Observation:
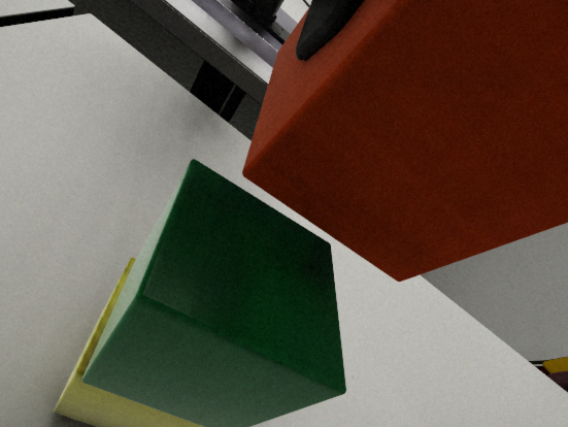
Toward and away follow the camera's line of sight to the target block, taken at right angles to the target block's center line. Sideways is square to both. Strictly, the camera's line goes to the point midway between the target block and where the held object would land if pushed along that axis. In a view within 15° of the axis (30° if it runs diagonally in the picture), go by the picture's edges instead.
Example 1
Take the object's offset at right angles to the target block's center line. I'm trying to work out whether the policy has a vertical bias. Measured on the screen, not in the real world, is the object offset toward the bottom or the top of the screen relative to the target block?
Top

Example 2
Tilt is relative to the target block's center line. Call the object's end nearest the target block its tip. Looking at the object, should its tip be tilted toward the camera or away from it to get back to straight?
toward

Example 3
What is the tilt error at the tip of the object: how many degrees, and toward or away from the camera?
9° away from the camera

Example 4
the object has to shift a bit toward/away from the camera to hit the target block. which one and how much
toward, 29 mm

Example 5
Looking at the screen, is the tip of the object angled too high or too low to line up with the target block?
Too high

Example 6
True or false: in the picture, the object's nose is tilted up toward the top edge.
True
